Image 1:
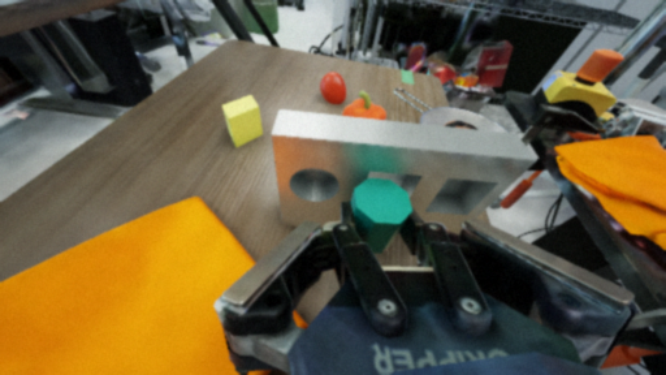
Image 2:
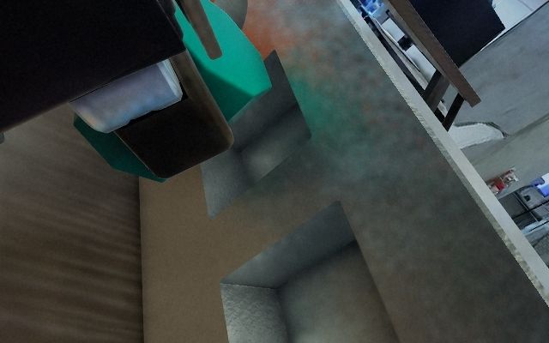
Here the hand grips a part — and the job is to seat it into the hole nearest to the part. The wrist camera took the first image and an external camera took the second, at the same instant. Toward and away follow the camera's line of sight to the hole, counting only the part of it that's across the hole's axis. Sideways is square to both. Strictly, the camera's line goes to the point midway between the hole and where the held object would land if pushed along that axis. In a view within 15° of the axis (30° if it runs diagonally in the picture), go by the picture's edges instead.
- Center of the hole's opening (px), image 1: [387, 192]
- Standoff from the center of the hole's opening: 0.0023 m
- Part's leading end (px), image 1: [372, 196]
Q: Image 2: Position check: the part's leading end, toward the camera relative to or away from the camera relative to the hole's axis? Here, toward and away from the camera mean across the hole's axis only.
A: Away
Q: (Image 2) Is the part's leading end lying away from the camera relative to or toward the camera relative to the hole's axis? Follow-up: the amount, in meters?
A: 0.0116 m away
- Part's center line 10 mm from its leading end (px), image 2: [197, 99]
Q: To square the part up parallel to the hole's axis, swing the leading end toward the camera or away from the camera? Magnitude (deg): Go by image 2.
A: 1 degree toward
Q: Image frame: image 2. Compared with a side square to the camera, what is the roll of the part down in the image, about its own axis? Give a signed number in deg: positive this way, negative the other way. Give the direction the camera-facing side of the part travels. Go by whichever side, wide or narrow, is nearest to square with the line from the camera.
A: 33
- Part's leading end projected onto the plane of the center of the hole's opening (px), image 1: [371, 194]
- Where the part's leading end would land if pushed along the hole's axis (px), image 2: [228, 115]
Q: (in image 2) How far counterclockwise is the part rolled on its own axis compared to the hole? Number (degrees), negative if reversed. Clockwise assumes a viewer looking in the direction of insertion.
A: -1
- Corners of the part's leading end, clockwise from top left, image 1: [366, 177], [392, 179], [376, 212], [355, 211]
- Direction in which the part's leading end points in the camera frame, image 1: [0.00, -0.75, 0.66]
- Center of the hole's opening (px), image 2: [242, 133]
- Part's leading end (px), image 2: [222, 112]
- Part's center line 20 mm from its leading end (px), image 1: [375, 218]
